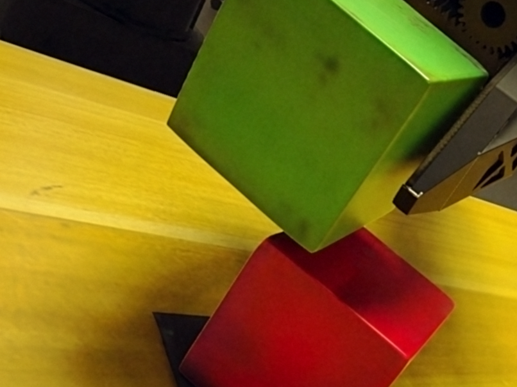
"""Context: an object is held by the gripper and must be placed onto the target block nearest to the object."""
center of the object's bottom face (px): [288, 172]
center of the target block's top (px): [370, 271]
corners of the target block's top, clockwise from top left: [260, 234], [339, 202], [460, 302], [411, 361]
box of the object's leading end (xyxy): [161, 108, 392, 257]
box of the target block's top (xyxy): [260, 202, 460, 361]
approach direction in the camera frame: [-0.54, 0.73, 0.42]
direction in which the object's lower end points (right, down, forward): [-0.53, 0.70, 0.48]
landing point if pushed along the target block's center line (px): [271, 201]
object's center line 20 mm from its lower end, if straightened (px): [336, 94]

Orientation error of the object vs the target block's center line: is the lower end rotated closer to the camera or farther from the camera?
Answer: farther

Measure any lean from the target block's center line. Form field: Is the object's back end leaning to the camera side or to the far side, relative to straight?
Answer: The back end leans 4.2° to the camera side.

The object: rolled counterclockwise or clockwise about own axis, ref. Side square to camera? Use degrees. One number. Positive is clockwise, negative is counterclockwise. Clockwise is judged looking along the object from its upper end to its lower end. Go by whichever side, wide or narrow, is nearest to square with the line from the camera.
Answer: 20.6

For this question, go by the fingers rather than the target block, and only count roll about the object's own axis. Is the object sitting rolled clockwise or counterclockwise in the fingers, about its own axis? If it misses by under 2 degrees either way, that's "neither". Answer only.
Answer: clockwise

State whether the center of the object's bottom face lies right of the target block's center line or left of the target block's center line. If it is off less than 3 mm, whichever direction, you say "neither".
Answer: left

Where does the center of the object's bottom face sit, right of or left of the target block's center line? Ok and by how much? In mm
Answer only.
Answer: 26.8 mm left

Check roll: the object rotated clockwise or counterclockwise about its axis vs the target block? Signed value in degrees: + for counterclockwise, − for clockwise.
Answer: -1.2

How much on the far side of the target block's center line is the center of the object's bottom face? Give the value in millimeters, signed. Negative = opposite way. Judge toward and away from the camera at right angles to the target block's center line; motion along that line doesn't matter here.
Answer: 1.4
